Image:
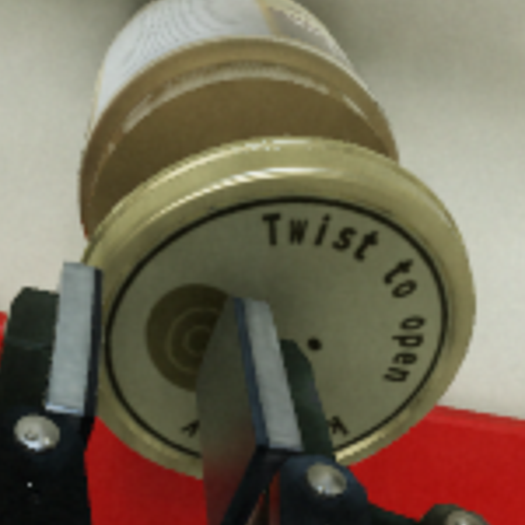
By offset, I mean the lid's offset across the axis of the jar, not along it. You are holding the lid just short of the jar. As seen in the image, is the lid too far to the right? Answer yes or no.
Yes
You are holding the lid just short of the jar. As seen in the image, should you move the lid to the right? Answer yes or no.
No
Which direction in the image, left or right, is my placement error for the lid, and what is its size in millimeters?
Right, 1.1 mm
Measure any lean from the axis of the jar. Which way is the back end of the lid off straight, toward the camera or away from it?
Away from the camera, by 6°.
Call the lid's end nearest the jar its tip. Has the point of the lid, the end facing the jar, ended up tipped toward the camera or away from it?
Toward the camera
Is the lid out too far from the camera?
Yes
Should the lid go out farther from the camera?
No
